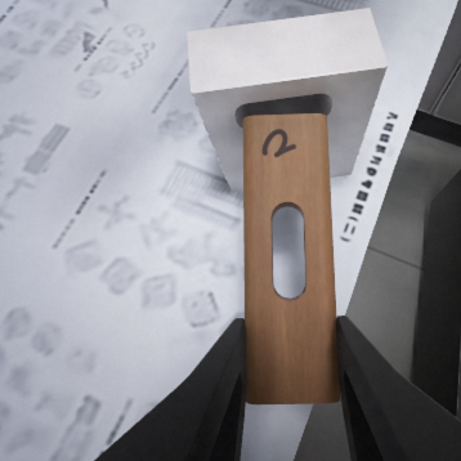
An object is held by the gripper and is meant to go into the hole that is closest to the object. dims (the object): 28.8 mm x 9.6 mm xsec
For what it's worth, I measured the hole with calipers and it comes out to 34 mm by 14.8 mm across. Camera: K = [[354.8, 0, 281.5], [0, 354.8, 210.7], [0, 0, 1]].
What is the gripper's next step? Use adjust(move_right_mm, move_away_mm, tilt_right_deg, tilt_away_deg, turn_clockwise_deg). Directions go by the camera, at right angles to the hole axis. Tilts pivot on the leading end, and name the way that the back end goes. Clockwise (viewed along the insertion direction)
adjust(0.1, 0.4, 8, -12, 0)

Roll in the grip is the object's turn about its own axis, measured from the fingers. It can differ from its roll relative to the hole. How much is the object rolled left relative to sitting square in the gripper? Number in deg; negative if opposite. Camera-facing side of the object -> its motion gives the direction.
+0.2

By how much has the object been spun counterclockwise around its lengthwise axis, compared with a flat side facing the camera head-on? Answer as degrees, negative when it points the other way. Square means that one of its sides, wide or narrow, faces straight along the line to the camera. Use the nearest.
+0.1

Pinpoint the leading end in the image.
(284, 120)

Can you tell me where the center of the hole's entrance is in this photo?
(283, 112)

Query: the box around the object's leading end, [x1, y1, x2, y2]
[242, 113, 327, 126]

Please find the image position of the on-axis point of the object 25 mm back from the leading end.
(286, 191)

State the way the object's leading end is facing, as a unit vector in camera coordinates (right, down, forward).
[-0.03, -0.99, 0.15]

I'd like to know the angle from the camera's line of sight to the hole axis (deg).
53.4

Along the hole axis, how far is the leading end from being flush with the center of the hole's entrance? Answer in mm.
3.5 mm

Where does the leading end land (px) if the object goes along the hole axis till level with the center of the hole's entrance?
(283, 111)
